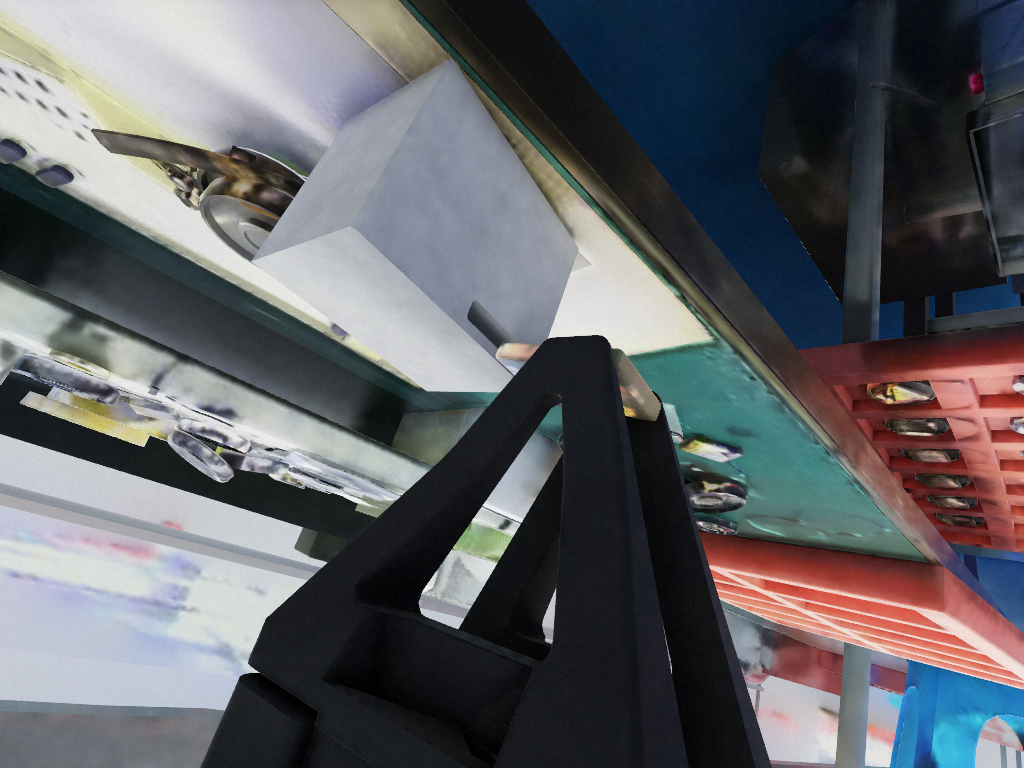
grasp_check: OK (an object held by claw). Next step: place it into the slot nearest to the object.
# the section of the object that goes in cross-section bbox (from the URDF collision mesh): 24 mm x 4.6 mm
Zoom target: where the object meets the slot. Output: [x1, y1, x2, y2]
[410, 210, 710, 510]
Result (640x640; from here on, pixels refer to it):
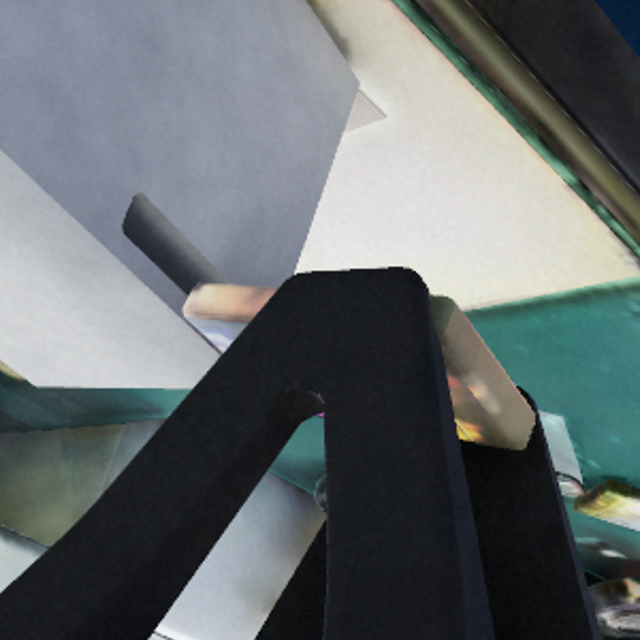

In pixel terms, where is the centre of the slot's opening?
(190, 270)

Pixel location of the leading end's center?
(240, 350)

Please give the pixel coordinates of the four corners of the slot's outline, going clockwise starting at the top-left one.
(137, 187), (252, 306), (238, 344), (119, 229)

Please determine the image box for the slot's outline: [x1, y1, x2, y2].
[119, 187, 252, 344]

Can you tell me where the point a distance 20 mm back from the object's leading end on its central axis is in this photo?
(380, 366)

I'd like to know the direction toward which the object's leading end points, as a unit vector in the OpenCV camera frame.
[-0.74, -0.10, 0.67]

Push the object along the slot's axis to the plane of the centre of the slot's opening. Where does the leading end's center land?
(200, 351)

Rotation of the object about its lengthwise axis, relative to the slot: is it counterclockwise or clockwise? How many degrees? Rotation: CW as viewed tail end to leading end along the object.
0.3 degrees clockwise

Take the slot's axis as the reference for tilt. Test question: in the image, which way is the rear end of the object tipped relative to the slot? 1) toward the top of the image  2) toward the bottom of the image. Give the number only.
2

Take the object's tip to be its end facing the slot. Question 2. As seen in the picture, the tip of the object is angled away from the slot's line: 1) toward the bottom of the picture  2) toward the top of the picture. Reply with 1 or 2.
2

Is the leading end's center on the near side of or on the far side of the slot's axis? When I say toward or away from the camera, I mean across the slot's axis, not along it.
Far side

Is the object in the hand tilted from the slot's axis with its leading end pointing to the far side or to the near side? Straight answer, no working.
Far side

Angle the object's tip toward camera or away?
toward
